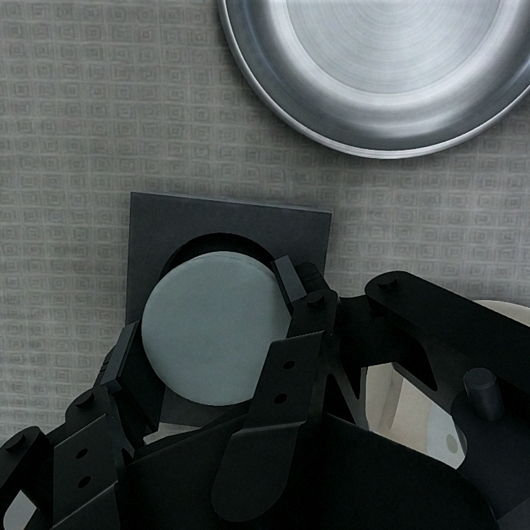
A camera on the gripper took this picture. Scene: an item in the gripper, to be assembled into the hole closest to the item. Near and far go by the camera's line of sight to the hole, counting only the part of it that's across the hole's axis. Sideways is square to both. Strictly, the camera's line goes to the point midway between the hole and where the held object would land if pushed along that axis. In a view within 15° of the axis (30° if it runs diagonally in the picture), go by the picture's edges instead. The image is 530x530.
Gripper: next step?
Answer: Tilt the item's tail end 6 degrees to the far side, pivoting on its leading end. Move the item 4.1 mm left and 3.8 mm to the near side. Then push it straight in.
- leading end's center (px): (224,318)
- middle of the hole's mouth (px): (222,298)
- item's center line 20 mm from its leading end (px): (218,330)
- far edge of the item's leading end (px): (194,376)
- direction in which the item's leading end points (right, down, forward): [0.01, -0.10, 1.00]
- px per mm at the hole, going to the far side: 2.4
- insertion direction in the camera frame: [0.05, -0.19, 0.98]
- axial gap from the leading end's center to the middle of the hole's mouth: 9.0 mm
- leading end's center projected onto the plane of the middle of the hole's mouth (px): (227,311)
